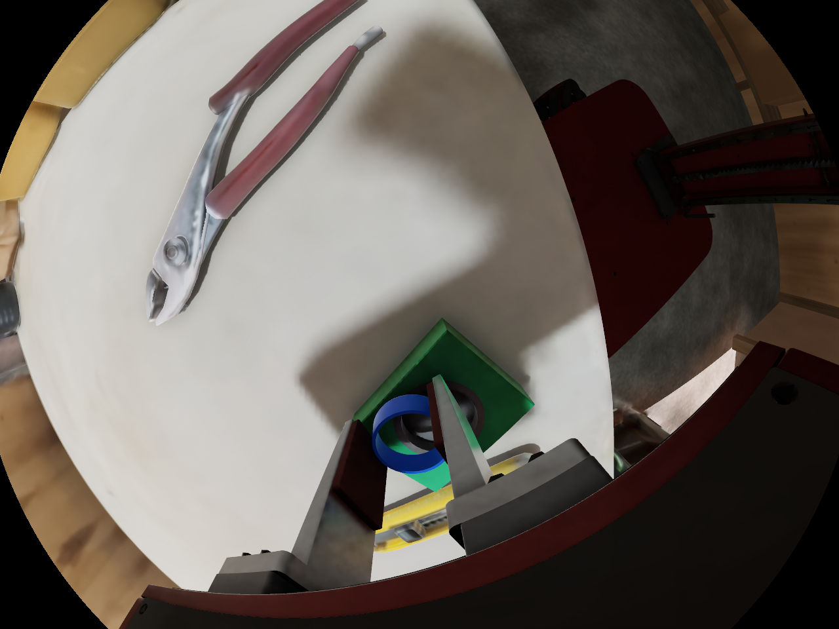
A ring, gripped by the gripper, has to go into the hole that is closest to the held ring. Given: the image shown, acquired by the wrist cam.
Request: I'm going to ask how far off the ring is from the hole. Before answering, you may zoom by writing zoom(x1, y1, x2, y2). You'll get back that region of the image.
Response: zoom(340, 290, 580, 530)
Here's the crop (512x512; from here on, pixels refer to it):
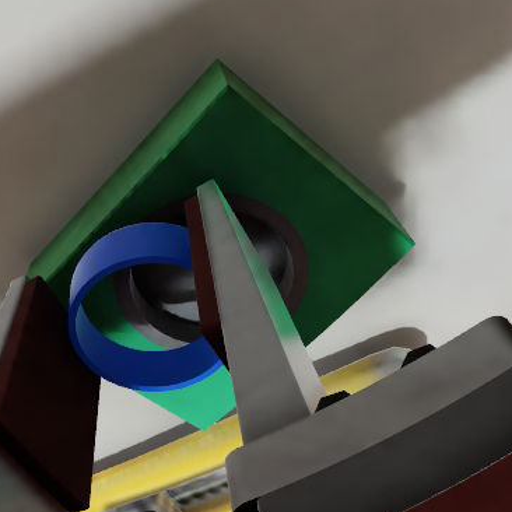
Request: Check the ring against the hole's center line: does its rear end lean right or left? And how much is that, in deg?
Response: 0 deg
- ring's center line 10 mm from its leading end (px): [154, 322]
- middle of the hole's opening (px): [212, 280]
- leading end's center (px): [154, 293]
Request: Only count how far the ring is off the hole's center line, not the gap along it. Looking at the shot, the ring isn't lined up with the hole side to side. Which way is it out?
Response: Left
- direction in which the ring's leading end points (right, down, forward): [-0.03, -0.21, 0.98]
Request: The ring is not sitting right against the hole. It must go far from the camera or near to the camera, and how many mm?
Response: Far from the camera, by 3.6 mm.
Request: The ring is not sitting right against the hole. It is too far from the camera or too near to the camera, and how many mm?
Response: Too near to the camera, by 3.6 mm.
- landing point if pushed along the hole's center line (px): [154, 271]
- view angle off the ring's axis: 33 deg
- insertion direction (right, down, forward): [-0.02, -0.22, 0.98]
